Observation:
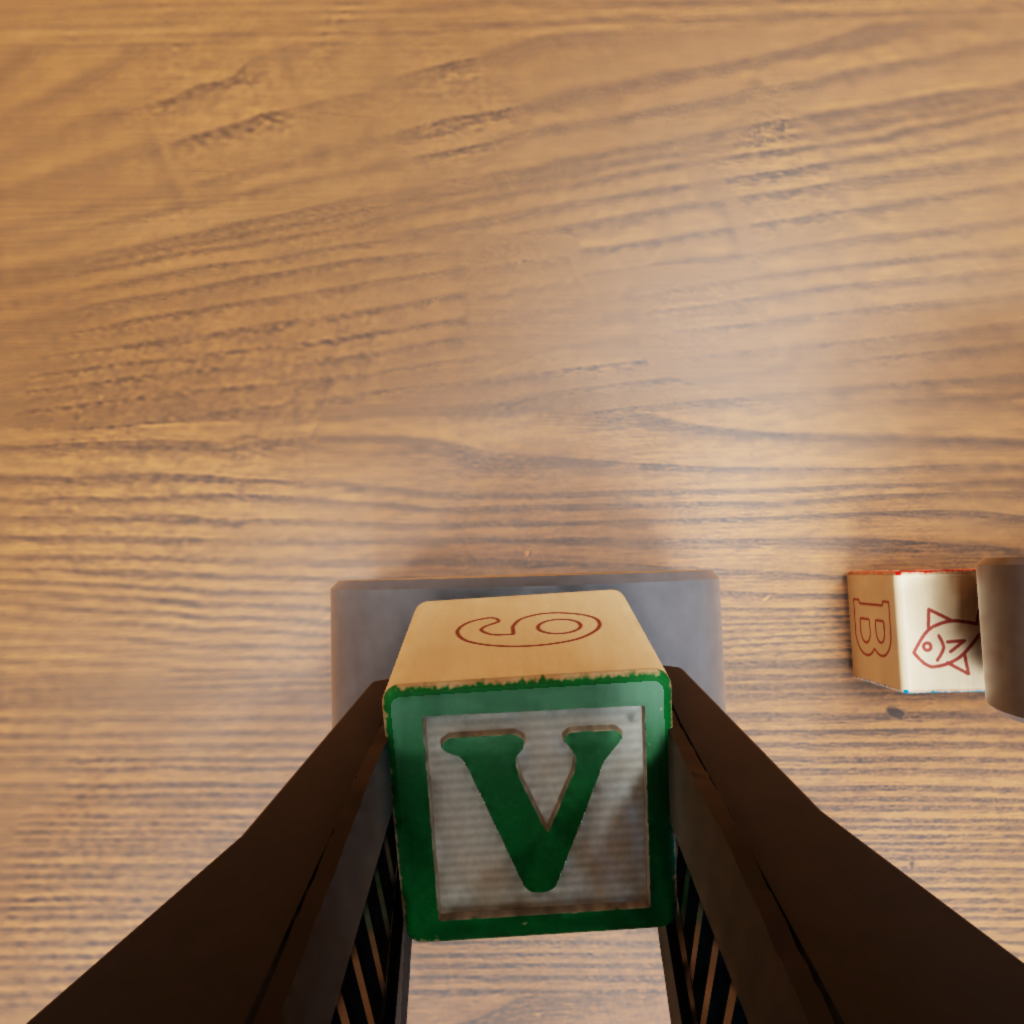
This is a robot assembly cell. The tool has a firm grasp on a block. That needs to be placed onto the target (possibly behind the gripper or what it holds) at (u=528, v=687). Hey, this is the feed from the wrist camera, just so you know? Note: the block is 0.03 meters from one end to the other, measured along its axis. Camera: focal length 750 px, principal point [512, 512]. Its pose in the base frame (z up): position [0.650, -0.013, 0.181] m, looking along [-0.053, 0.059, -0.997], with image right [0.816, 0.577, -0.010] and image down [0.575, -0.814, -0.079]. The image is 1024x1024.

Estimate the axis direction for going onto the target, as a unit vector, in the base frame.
[0.00, 0.00, -1.00]

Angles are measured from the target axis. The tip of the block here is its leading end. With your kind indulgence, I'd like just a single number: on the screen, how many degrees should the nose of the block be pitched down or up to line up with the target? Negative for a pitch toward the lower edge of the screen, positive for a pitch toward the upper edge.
-15°

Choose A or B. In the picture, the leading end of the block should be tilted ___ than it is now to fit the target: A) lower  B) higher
A

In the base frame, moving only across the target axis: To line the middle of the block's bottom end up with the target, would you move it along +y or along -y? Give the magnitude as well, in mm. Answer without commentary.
0 mm

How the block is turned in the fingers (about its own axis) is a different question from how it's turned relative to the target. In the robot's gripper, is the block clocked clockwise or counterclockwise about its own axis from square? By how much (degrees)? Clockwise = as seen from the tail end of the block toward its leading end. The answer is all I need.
counterclockwise, 1°

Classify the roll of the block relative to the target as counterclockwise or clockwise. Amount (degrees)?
counterclockwise, 2°

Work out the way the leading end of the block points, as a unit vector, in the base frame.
[-0.17, 0.20, -0.97]

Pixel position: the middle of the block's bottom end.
[525, 692]

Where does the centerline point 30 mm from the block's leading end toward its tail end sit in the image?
[534, 813]

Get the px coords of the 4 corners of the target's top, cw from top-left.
[467, 581], [582, 577], [591, 795], [473, 799]

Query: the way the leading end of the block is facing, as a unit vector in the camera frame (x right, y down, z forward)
[-0.01, -0.18, 0.98]

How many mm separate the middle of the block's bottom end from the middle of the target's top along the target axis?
Hard to tell from nearly end-on: roughly 0 to 10 mm. A look from the side would help.

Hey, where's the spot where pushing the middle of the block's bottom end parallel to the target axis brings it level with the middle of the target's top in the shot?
[525, 687]
